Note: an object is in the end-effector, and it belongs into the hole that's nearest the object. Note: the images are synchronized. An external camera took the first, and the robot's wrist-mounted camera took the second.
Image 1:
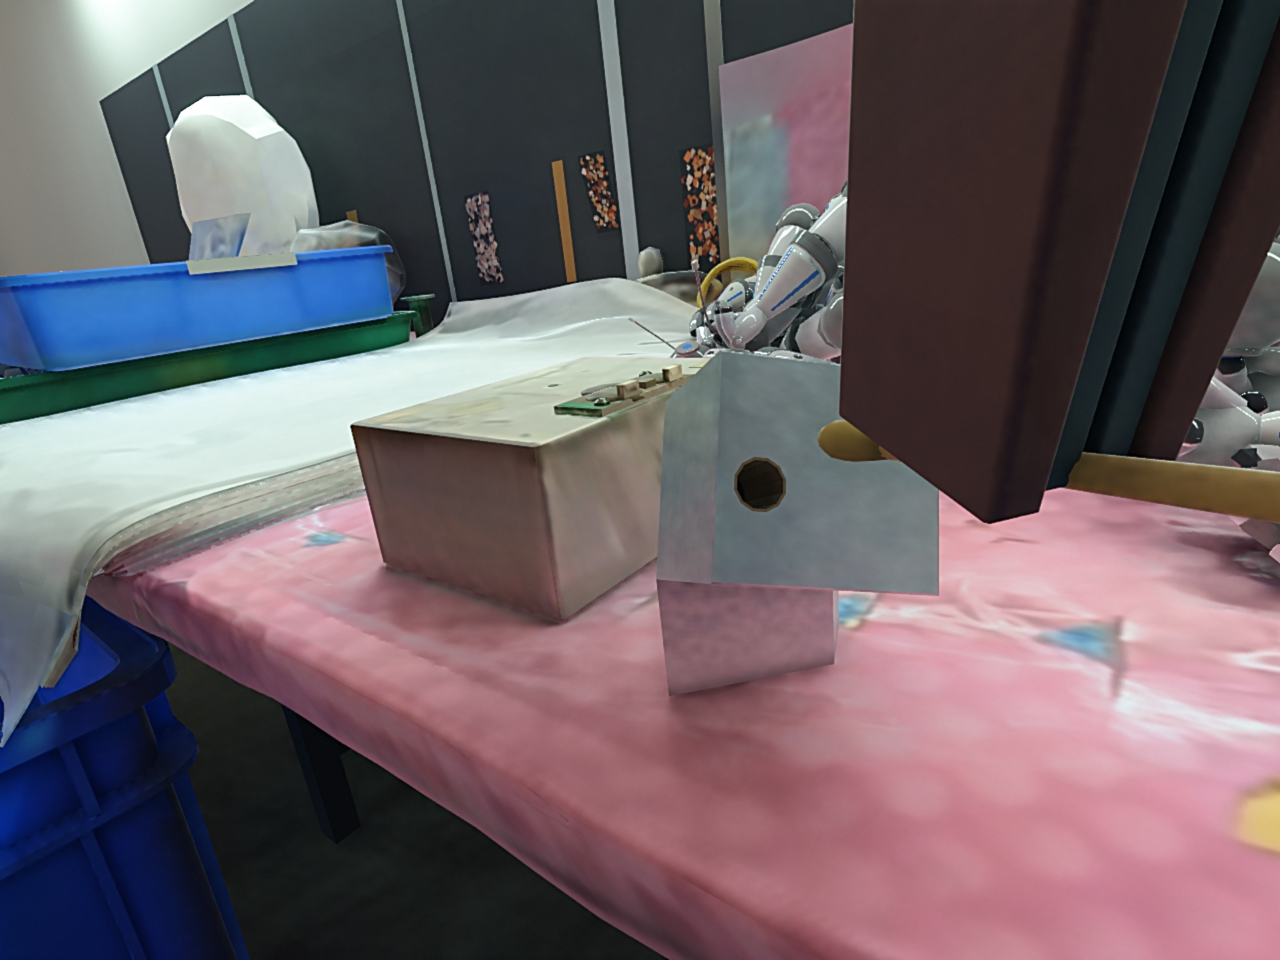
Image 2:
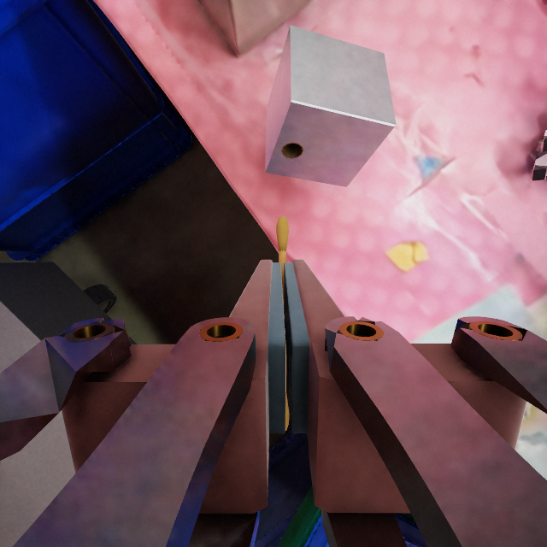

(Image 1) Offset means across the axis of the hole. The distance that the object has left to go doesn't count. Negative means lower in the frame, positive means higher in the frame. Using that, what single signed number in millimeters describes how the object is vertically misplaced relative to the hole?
+3 mm
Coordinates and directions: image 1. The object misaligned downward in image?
No
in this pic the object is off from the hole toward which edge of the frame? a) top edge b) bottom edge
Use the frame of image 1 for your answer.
a
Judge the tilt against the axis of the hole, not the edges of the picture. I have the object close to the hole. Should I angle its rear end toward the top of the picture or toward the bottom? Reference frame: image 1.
Top
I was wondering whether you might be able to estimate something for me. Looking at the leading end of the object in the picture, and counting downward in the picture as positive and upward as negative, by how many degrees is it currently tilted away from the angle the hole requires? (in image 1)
-14°
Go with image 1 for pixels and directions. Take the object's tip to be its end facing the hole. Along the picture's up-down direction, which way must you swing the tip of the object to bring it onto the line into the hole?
Downward
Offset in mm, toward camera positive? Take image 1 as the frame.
4 mm
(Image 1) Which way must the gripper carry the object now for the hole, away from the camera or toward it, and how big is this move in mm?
Away from the camera, 4 mm.
